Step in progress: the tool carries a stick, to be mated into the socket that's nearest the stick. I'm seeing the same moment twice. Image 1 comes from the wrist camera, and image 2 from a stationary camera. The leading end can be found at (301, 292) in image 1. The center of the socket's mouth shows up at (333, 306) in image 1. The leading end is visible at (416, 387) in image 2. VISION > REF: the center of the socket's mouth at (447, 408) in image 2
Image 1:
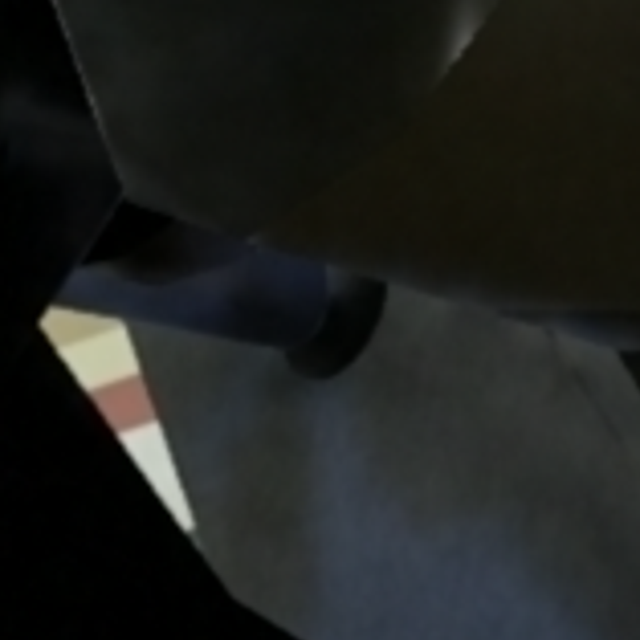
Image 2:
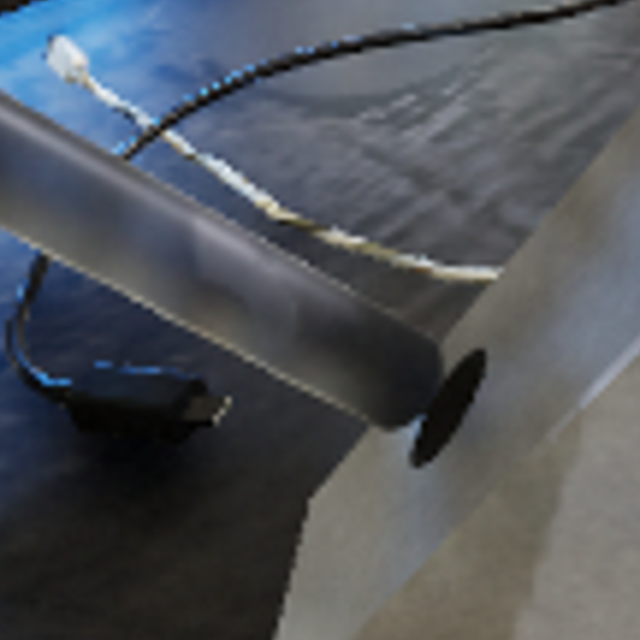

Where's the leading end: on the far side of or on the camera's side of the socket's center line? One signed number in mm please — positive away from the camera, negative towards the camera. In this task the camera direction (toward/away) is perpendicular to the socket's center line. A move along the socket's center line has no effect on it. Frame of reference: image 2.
-0.2
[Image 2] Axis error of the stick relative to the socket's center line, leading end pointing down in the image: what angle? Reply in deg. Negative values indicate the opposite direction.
-2
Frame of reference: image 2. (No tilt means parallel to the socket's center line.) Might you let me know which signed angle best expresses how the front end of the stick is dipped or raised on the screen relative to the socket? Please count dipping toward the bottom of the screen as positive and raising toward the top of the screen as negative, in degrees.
-2°
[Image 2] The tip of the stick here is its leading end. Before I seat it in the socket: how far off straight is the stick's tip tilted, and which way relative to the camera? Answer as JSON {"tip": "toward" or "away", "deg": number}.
{"tip": "away", "deg": 13}
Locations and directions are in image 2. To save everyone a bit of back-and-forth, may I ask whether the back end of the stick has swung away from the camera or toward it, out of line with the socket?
Toward
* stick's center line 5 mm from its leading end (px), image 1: (243, 281)
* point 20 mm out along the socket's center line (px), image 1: (115, 196)
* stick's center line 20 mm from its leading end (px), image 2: (202, 270)
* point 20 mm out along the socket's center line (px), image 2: (230, 279)
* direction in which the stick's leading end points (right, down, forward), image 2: [0.80, 0.35, 0.49]
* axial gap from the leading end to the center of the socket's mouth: 3.1 mm
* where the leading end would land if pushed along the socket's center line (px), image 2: (449, 407)
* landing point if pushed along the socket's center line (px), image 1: (334, 309)
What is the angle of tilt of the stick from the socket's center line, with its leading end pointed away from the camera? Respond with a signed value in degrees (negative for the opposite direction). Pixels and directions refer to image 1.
1
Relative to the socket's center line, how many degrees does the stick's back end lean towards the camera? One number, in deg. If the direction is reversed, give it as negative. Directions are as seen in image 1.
1
